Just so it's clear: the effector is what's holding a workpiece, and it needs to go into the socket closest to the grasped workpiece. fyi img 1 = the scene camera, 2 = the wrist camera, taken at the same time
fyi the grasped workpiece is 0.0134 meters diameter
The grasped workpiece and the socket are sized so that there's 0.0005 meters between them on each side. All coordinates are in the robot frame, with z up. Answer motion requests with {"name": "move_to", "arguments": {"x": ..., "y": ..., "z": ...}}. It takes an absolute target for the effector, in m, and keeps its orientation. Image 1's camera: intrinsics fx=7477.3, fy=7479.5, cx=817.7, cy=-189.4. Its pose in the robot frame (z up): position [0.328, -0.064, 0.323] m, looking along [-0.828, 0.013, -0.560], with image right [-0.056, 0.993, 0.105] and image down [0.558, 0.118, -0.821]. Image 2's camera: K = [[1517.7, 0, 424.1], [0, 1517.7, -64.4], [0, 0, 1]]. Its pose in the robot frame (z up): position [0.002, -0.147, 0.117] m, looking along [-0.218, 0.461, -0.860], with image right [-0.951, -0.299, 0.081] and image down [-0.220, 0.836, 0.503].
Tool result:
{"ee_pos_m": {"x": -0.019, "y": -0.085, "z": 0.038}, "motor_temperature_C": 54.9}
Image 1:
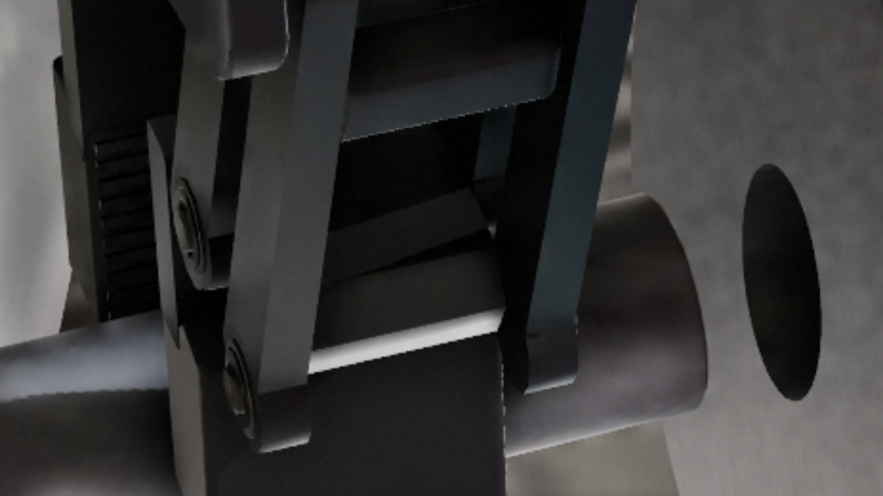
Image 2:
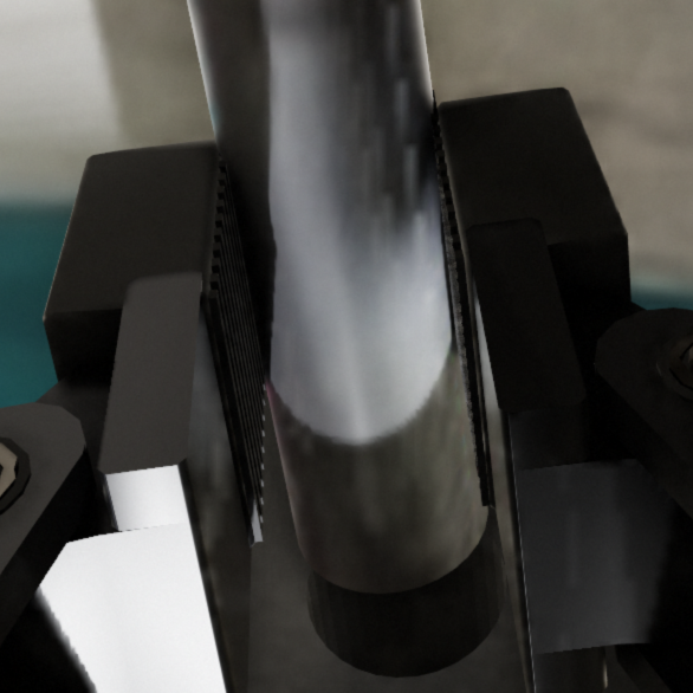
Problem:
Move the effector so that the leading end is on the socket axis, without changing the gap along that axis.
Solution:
{"name": "move_to", "arguments": {"x": -0.019, "y": -0.085, "z": 0.038}}
